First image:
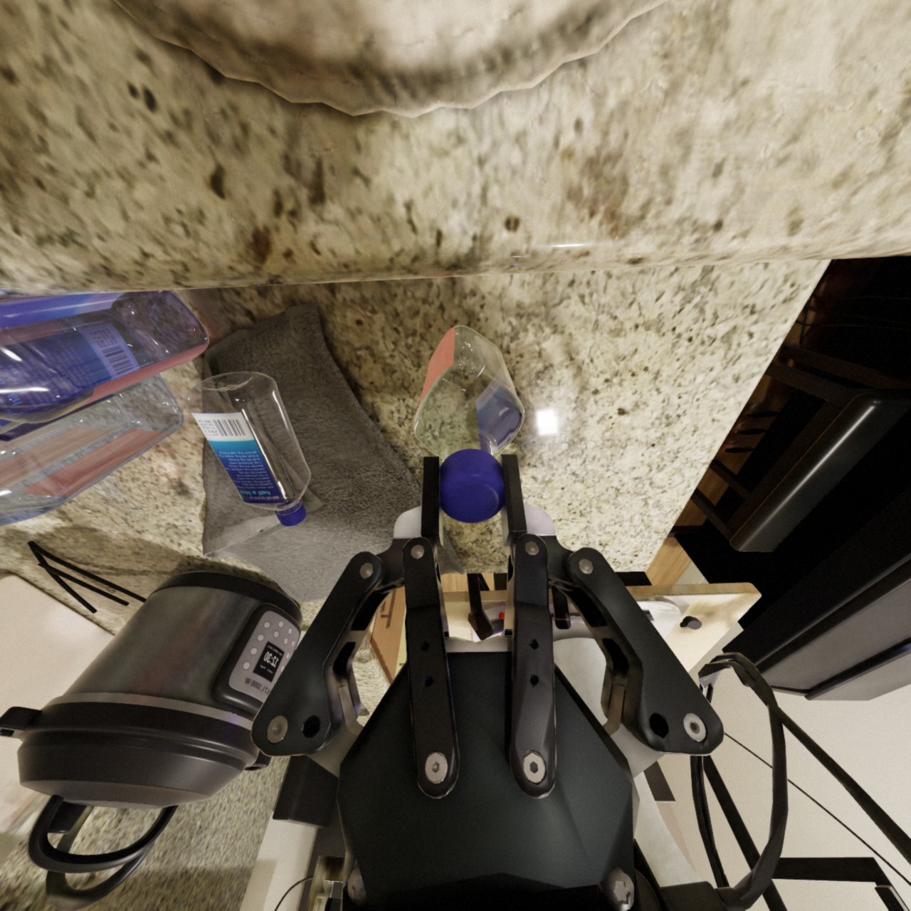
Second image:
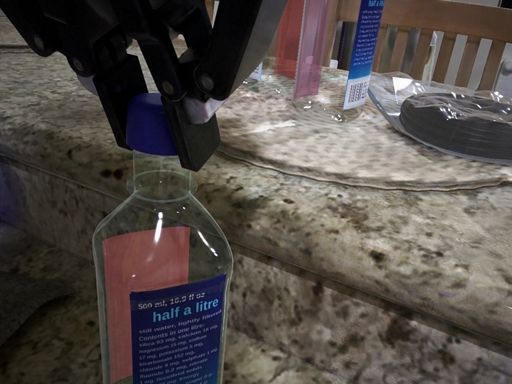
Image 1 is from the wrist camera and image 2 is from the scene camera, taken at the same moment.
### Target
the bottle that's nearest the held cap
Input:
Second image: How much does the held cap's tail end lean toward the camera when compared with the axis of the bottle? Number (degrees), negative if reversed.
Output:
-3

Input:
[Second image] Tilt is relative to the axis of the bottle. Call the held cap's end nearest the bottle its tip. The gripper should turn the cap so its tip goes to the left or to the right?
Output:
So the tip goes to the right.

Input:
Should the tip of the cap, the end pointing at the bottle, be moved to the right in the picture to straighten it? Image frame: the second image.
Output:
Yes

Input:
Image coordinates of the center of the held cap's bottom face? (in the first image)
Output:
(470, 475)

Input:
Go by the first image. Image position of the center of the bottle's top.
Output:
(470, 468)

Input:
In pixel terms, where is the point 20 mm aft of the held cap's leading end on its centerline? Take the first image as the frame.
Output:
(471, 502)

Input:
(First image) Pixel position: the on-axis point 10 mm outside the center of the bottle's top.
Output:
(470, 481)

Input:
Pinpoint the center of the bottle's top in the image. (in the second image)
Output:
(162, 155)

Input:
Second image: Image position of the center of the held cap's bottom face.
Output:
(162, 144)

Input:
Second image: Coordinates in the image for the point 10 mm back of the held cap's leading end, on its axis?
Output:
(163, 122)

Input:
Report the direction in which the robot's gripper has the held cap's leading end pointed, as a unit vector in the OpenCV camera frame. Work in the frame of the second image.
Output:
[-0.12, 0.91, 0.39]

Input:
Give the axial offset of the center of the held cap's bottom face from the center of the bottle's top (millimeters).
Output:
5 mm

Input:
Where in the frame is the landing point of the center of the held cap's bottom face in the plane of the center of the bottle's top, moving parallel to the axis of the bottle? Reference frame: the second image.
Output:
(162, 155)

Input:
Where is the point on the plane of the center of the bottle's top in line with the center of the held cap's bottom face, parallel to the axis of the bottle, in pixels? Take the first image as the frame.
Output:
(470, 468)

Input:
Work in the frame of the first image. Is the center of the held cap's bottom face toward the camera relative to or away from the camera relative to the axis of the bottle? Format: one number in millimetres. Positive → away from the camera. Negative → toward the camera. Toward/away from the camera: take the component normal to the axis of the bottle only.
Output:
0

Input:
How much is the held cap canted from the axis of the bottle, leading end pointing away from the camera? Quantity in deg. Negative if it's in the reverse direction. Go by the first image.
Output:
3
